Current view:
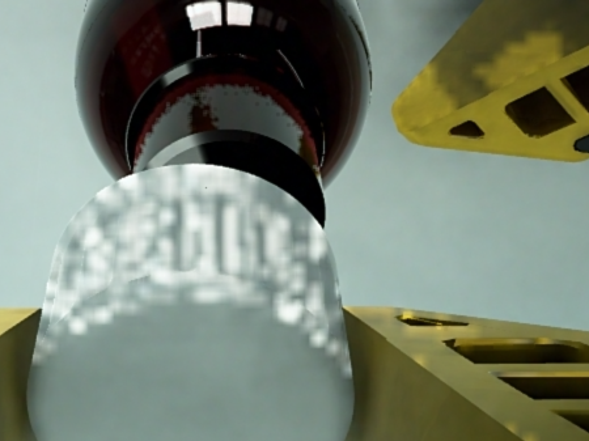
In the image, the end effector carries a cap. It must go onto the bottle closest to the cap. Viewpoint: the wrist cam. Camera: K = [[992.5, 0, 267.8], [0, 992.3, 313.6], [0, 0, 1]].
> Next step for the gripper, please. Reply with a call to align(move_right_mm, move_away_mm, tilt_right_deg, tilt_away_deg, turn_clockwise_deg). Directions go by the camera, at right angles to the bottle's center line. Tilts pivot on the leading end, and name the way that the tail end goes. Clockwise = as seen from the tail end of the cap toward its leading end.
align(3.7, 7.7, 0, 1, 0)
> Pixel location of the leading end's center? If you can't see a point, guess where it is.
(195, 289)
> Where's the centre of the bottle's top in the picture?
(227, 218)
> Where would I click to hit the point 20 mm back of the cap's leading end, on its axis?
(191, 421)
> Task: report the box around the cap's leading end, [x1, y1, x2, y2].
[51, 162, 337, 395]
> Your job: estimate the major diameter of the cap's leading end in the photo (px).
286 px
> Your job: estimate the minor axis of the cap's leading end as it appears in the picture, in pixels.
232 px
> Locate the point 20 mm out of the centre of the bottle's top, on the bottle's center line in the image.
(230, 312)
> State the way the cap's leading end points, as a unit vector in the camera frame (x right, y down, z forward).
[-0.04, -0.61, 0.79]
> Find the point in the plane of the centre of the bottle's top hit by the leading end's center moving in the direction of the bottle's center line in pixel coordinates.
(197, 165)
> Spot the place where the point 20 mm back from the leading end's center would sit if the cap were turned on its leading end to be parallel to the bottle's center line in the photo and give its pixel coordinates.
(193, 423)
